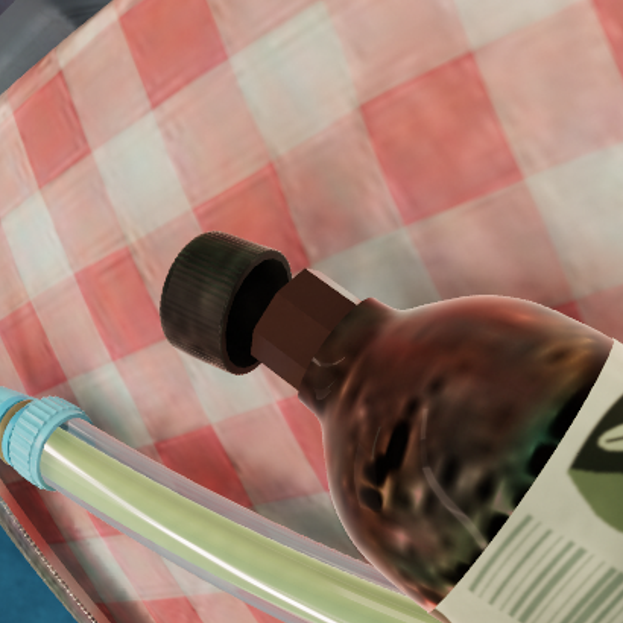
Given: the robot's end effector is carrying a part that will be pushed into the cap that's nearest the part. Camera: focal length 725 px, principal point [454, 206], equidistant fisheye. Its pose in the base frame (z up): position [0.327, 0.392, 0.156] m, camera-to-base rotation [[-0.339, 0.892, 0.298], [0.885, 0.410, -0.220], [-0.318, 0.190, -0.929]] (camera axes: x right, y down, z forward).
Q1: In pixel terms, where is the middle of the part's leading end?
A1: [285, 311]

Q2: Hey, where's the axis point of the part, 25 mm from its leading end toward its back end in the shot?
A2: [379, 380]

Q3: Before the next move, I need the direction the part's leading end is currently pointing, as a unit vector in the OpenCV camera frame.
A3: [-0.82, -0.52, 0.22]

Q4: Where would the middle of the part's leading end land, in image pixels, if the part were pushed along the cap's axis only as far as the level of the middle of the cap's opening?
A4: [263, 303]

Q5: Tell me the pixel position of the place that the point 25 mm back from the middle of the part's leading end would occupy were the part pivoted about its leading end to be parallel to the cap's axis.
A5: [391, 349]

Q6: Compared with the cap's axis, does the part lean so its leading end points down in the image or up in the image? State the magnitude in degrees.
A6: 15.8° up

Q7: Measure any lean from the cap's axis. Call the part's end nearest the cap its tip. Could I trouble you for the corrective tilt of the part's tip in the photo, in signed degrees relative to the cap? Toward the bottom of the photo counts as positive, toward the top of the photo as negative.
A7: +15.8°

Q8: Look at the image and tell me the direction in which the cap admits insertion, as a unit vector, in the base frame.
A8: [0.17, -0.99, 0.00]

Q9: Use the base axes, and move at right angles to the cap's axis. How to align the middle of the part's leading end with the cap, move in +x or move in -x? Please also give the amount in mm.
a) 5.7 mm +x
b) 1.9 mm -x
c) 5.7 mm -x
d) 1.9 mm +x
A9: d

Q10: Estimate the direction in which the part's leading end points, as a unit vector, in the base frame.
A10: [-0.12, -0.99, -0.04]

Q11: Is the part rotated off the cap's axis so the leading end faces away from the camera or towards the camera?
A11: Towards

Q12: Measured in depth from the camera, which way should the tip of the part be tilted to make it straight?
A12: Away from the camera

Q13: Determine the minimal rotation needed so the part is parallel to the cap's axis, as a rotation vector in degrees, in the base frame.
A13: [-2, 0, 17]

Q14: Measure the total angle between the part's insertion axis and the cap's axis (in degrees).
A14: 17.0
